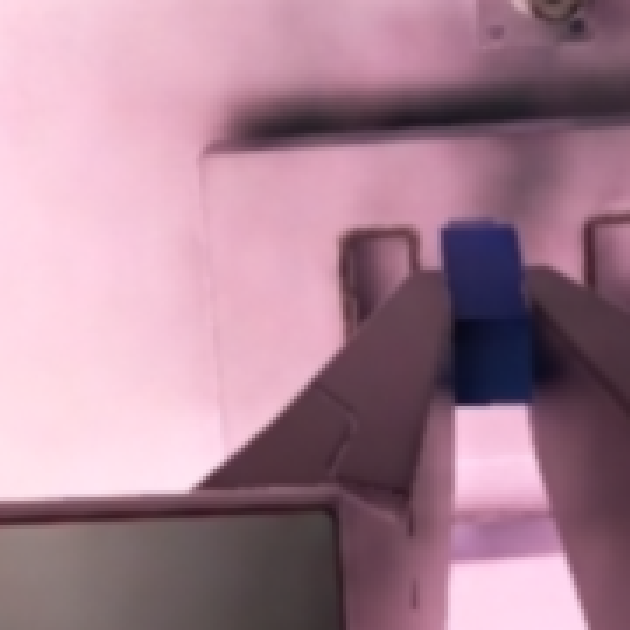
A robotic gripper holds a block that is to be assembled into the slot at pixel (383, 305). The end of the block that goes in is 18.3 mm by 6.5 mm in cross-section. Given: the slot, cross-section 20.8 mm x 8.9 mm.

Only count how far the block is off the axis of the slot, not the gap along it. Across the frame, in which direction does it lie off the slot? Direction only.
right

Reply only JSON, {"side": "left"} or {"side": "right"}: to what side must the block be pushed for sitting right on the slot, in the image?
{"side": "left"}

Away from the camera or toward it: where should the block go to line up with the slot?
Away from it

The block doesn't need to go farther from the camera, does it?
Yes, it does.

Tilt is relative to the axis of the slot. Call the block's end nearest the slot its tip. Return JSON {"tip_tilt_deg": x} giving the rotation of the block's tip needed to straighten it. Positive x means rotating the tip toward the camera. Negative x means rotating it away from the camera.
{"tip_tilt_deg": 3}
